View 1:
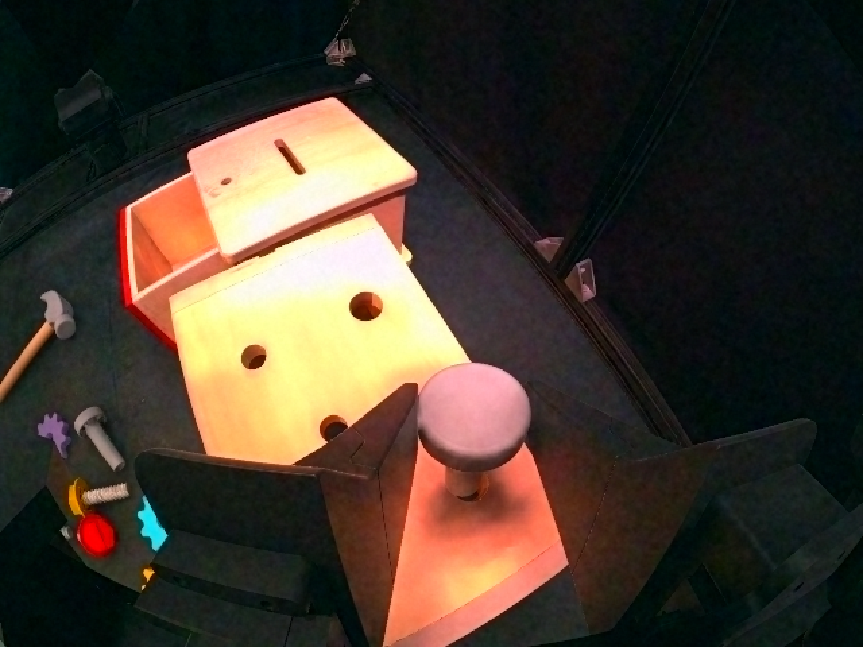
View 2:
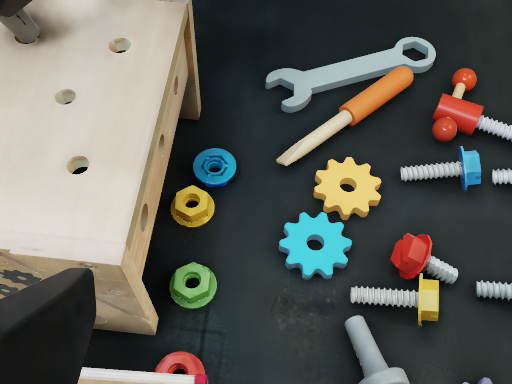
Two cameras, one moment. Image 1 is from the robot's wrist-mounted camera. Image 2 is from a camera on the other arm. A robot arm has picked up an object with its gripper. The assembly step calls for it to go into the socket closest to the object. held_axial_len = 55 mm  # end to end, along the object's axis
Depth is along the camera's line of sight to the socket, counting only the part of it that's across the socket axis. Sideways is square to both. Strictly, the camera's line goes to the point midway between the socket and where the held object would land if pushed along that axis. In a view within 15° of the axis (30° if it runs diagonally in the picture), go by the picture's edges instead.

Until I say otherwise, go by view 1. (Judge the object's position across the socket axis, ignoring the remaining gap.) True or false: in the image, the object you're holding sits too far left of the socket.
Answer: True

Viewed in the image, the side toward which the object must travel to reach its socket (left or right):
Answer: Right

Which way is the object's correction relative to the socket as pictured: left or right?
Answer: Right

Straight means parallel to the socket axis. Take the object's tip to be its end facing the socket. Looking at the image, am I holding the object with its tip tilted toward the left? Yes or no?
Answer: No

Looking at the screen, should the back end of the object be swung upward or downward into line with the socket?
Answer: downward

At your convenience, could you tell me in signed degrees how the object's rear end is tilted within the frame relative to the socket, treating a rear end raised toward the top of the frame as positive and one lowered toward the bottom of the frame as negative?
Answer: +18°
